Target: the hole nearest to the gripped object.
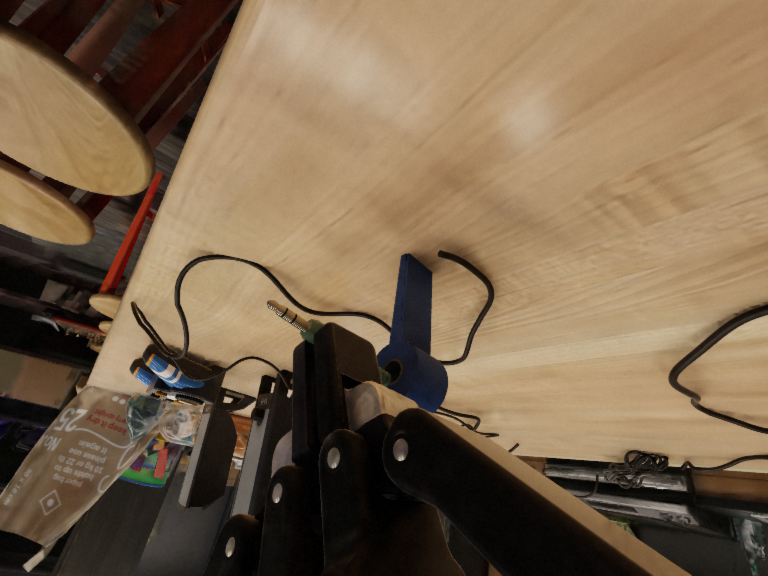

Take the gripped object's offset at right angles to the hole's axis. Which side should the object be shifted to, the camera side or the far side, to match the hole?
The far side, 1.7 mm.
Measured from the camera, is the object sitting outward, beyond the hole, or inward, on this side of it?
Inward
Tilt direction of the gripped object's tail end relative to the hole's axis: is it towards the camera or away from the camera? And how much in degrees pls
8° away
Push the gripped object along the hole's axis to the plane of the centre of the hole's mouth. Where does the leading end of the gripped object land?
(390, 383)
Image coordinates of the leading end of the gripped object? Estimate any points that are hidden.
(385, 380)
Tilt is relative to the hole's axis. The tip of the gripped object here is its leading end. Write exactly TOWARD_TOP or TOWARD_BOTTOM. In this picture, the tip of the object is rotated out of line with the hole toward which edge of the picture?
TOWARD_BOTTOM
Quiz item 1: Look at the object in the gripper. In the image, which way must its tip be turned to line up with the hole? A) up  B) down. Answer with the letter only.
A
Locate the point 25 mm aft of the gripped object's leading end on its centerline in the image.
(333, 345)
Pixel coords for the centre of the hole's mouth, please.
(391, 371)
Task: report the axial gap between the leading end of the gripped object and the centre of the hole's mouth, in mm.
2.4
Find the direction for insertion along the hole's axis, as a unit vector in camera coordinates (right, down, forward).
[0.66, 0.46, 0.59]
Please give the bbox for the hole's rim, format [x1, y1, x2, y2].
[383, 360, 400, 382]
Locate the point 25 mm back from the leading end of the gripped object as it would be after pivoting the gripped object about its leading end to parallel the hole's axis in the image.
(334, 355)
